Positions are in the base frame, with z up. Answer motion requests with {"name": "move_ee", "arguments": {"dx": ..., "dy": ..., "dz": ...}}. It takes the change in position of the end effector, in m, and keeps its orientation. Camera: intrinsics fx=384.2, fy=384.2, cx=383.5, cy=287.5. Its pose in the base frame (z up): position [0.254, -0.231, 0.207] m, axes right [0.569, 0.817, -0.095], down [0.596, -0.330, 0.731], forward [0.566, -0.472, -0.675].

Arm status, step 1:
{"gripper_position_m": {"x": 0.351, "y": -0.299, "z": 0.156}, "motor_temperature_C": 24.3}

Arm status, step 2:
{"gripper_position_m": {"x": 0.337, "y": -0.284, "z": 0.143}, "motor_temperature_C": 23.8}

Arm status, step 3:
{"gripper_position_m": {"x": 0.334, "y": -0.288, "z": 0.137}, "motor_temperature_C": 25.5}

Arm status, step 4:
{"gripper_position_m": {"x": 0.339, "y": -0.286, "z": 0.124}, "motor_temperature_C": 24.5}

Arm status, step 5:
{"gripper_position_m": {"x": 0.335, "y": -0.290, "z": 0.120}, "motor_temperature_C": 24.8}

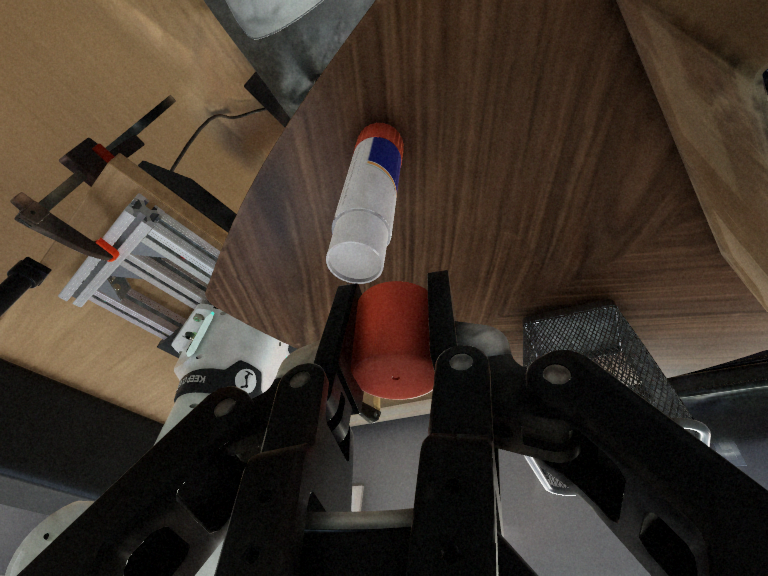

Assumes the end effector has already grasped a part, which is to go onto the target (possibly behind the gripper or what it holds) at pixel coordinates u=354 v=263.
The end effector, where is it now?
{"x": 0.335, "y": -0.290, "z": 0.120}
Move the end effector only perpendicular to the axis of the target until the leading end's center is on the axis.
{"name": "move_ee", "arguments": {"dx": -0.005, "dy": -0.020, "dz": 0.000}}
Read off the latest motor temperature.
24.8 C
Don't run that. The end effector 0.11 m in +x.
{"name": "move_ee", "arguments": {"dx": 0.110, "dy": 0.000, "dz": 0.000}}
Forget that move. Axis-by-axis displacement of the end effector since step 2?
{"x": -0.002, "y": -0.006, "z": -0.023}
